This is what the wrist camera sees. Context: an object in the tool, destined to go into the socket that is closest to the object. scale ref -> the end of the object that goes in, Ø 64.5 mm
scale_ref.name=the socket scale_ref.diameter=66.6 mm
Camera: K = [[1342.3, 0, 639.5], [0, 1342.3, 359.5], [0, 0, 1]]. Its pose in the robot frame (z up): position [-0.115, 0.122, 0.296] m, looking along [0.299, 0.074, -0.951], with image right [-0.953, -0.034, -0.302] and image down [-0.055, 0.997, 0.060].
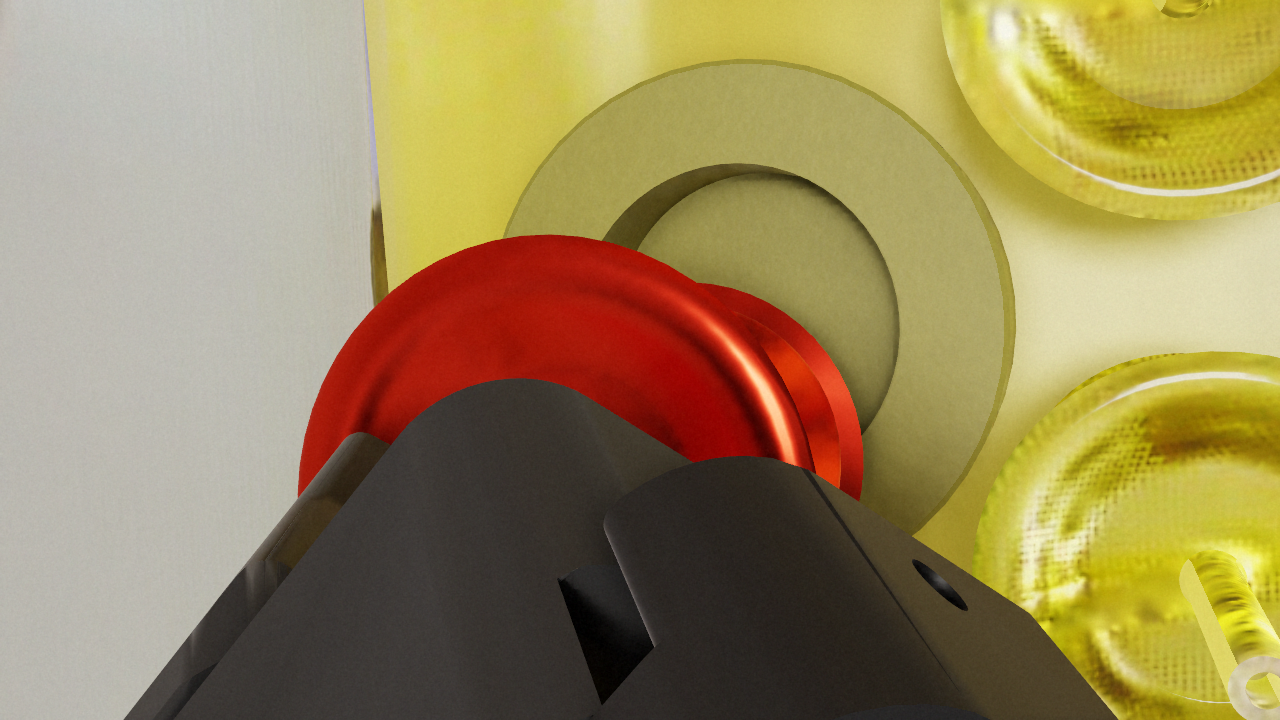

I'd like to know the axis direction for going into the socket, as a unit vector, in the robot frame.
[0.00, 0.00, -1.00]
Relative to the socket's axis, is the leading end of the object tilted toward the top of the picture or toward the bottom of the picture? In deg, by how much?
Down, 2°
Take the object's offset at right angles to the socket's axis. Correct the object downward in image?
No
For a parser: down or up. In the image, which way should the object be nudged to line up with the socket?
up
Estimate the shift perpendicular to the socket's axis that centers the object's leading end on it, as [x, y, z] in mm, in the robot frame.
[-1.0, -22.8, 0.0]
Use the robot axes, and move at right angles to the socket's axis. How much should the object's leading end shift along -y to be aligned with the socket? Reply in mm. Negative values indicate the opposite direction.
23
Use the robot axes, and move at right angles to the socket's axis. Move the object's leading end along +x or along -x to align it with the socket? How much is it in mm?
-x, 1 mm
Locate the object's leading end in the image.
(689, 457)
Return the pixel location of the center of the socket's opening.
(732, 329)
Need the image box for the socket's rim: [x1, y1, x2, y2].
[579, 164, 898, 492]
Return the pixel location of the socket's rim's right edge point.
(899, 331)
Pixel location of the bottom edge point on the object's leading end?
(687, 630)
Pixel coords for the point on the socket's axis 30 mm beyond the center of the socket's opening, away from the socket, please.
(693, 335)
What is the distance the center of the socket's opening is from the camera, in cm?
27.2 cm
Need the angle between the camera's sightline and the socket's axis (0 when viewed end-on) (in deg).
14°
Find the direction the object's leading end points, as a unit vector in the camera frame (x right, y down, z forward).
[0.29, -0.03, 0.96]
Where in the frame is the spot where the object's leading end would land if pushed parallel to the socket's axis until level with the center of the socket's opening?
(723, 440)
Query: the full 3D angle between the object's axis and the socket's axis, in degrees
2°
